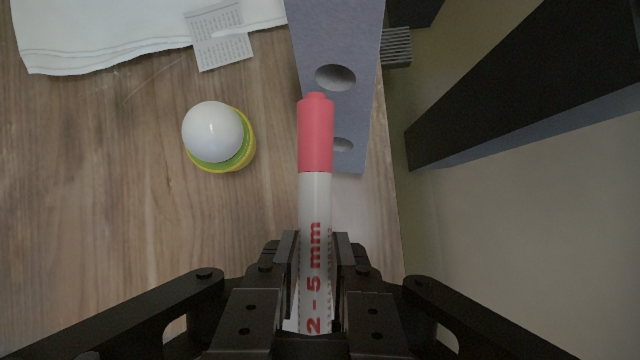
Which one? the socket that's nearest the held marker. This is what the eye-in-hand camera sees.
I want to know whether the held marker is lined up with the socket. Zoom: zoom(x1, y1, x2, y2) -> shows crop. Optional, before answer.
zoom(150, 30, 390, 270)
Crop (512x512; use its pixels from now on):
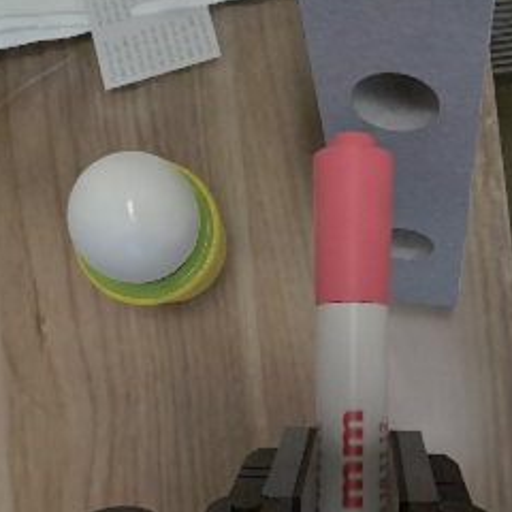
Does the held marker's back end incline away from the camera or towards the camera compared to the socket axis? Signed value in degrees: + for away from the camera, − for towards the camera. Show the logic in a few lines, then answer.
If it were straight, the held marker would be seen about 55° from end-on
It's seen about 70° from end-on
Its back end leans 70 - 55 = 15° away from the camera, so its leading end points towards the camera
=> +15
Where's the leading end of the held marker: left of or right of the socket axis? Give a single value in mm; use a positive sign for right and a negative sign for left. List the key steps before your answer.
Leading end at [353, 138], socket at [394, 103]
Gap along the axis ≈ 11.1 mm
Pushed straight in, it lands at [360, 98]
Its miss has a component of 35.1 px left
Scale that way ≈ 4.31 px/mm
Offset = 35.1 / 4.31 = 8.1 mm
=> -8.1
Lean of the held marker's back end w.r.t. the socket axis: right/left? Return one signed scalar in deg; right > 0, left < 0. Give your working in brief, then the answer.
Leading end at [353, 138]
50 mm back along its center line: [352, 358]
If it were straight, that would be at [316, 344]
The difference has a component of 37.0 px right
At about 4.75 px/mm, that's 37.0 / 4.75 = 7.8 mm
Its back end leans asin(7.8 / 50) = 9° that way, so its leading end points left
=> +9
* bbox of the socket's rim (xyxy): [350, 72, 439, 130]
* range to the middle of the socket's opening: 17.6 cm
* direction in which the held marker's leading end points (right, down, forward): [0.00, -0.99, 0.11]
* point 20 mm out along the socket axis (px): [383, 176]
